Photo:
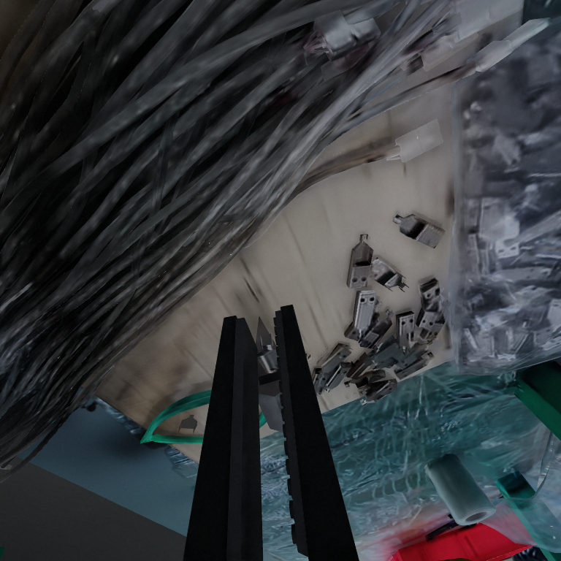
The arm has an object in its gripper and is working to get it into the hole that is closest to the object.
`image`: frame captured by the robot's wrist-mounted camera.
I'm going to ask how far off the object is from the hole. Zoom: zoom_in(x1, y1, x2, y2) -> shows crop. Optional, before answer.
zoom_in(220, 270, 360, 410)
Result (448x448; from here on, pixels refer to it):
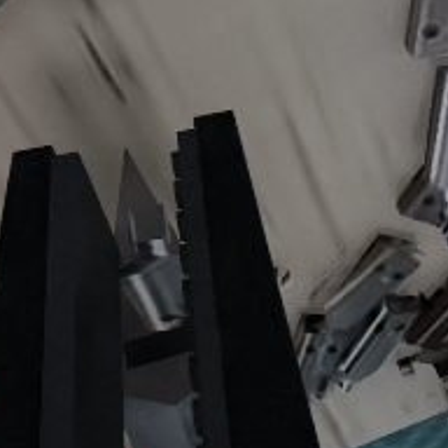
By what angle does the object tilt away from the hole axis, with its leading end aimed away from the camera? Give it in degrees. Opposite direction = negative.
20
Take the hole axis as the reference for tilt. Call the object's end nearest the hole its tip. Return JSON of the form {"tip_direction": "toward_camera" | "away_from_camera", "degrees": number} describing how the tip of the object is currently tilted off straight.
{"tip_direction": "away_from_camera", "degrees": 20}
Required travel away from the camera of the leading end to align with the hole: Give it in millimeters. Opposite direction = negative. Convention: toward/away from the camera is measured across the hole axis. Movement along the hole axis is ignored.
4.8
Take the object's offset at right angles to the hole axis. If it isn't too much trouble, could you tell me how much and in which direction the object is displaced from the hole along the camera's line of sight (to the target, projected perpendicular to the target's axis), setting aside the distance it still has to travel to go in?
4.8 mm toward the camera
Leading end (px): (188, 310)
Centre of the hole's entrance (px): (163, 344)
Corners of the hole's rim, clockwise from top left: (123, 342), (198, 320), (205, 346), (127, 370)
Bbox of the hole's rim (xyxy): [123, 320, 205, 370]
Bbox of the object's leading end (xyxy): [147, 287, 231, 332]
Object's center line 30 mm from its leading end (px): (153, 238)
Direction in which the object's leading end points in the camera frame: [0.14, 0.54, 0.83]
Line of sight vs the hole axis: 37°
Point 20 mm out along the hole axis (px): (134, 263)
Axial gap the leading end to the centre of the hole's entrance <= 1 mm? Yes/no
No
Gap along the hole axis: 11.7 mm
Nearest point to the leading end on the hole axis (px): (147, 298)
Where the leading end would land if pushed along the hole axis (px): (203, 356)
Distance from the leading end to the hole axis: 7.1 mm
